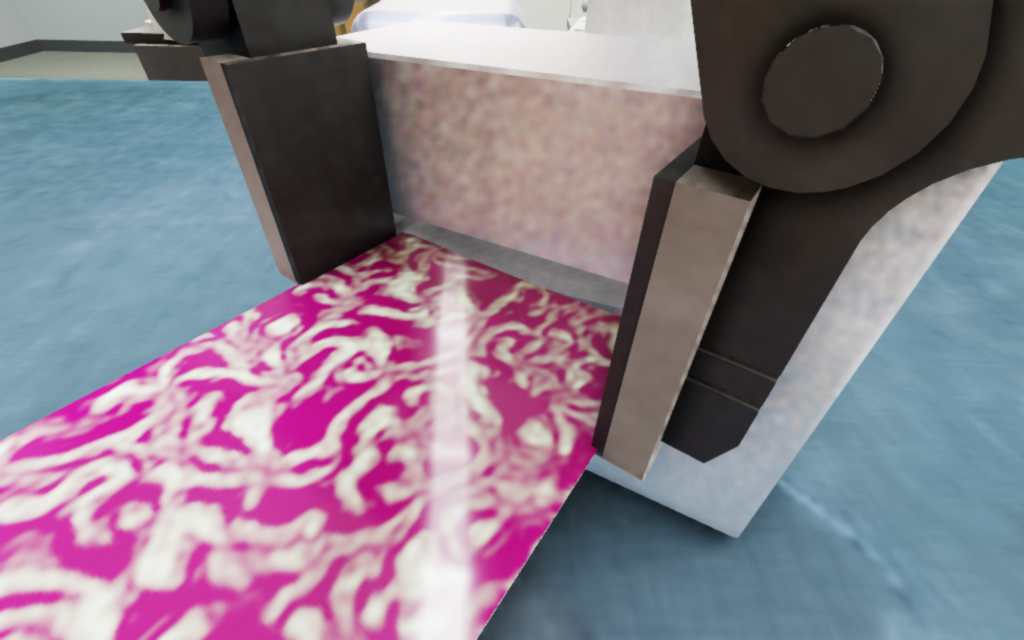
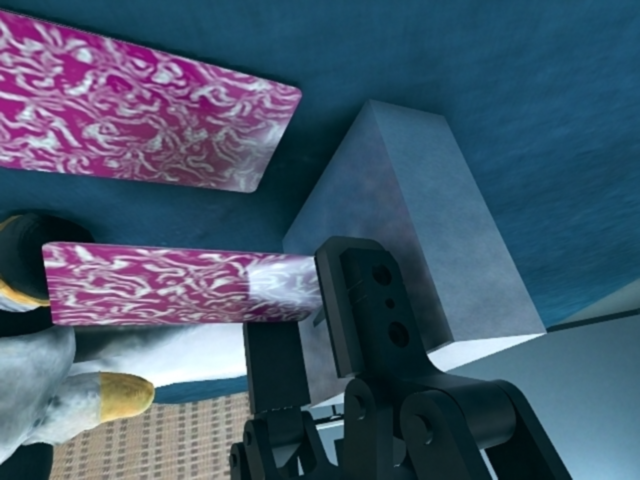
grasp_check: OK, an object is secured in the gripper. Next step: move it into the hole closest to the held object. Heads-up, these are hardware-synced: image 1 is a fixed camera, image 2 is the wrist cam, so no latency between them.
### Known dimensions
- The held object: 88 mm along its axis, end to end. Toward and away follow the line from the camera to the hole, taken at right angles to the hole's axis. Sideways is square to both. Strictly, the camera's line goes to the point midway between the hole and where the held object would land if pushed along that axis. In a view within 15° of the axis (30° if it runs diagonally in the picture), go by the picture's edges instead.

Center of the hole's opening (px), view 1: (524, 267)
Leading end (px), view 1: (515, 276)
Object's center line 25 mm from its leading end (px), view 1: (418, 355)
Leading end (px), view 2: (335, 294)
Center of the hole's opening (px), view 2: (343, 293)
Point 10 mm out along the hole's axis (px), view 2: (319, 294)
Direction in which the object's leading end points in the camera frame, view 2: [0.86, 0.08, 0.51]
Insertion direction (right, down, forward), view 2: [0.91, 0.04, 0.42]
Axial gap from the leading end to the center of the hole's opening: 0.003 m
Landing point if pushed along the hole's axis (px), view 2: (343, 293)
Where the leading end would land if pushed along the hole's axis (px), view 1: (524, 267)
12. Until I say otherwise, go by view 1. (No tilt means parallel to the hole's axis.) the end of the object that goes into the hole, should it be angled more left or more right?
left
